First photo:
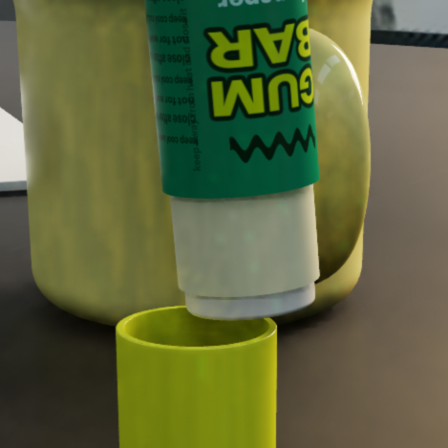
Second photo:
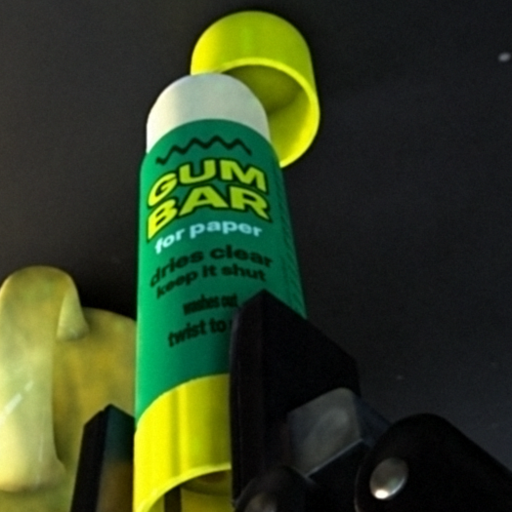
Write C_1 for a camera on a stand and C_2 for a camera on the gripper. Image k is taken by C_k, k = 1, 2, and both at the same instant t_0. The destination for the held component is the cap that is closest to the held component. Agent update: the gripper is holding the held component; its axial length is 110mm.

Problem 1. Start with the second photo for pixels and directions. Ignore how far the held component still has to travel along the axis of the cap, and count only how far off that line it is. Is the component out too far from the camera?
No
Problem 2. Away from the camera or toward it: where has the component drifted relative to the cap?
Toward it
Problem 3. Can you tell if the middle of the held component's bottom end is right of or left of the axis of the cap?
left
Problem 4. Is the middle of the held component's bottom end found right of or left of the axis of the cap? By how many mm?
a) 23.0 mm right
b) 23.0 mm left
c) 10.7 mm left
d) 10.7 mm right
c
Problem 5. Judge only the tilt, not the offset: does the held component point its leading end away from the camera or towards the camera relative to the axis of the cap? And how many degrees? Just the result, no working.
towards, 3°
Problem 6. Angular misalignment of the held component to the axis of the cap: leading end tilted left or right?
left
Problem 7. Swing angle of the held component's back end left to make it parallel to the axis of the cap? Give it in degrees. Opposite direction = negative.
3
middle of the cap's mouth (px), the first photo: (196, 326)
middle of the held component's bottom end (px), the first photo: (251, 305)
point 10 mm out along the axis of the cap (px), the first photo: (196, 275)
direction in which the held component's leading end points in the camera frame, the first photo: [0.07, 0.96, 0.27]
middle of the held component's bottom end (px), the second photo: (206, 117)
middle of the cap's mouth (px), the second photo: (253, 117)
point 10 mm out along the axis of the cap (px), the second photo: (254, 139)
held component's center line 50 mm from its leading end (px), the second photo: (217, 258)
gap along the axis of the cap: 3.2 mm
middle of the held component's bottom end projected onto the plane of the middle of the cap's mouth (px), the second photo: (207, 111)
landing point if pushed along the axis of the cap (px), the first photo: (251, 321)
